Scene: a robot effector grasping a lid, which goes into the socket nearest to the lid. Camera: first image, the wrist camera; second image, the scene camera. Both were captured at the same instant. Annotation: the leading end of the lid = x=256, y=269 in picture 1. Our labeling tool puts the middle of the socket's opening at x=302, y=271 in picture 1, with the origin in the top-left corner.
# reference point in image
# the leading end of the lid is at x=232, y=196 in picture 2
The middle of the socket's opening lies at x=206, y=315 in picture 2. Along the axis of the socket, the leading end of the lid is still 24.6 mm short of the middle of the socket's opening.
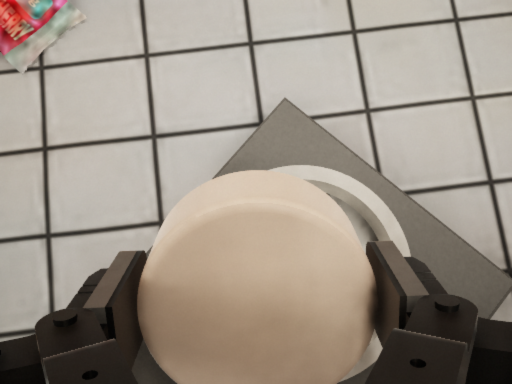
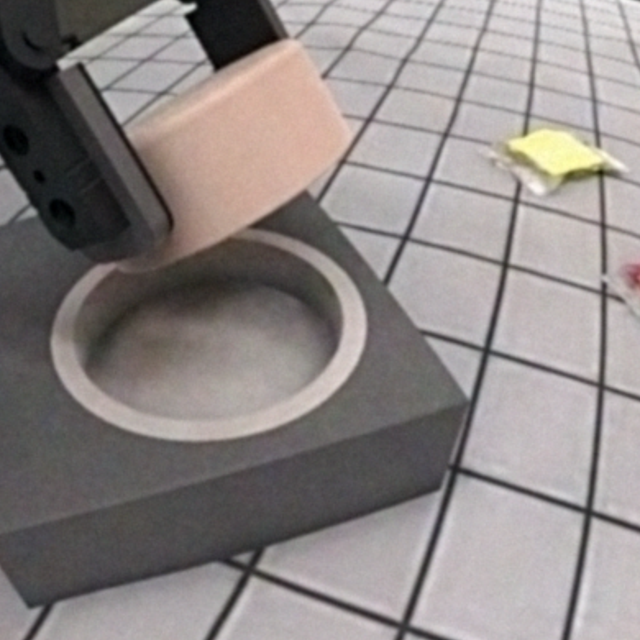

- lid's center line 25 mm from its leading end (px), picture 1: x=257, y=313
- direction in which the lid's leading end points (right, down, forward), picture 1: [-0.01, -0.33, 0.94]

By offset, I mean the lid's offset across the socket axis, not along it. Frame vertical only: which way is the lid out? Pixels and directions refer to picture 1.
Toward the bottom

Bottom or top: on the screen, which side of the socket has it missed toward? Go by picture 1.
bottom
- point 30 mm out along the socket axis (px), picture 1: x=311, y=265

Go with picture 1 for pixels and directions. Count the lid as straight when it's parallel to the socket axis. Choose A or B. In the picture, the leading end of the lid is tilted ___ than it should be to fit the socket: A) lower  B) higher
B

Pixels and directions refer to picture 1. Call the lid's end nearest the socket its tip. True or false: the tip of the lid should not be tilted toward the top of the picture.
True
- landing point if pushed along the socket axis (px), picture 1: x=256, y=273
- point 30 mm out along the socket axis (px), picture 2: x=194, y=211
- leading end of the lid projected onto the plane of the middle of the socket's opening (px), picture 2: x=238, y=278
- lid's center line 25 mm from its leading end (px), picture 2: x=176, y=106

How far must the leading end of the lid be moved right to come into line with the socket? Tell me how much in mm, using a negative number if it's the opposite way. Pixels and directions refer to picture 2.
-8.8

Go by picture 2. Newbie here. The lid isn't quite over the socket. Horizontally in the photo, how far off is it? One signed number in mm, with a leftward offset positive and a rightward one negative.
-8.8 mm
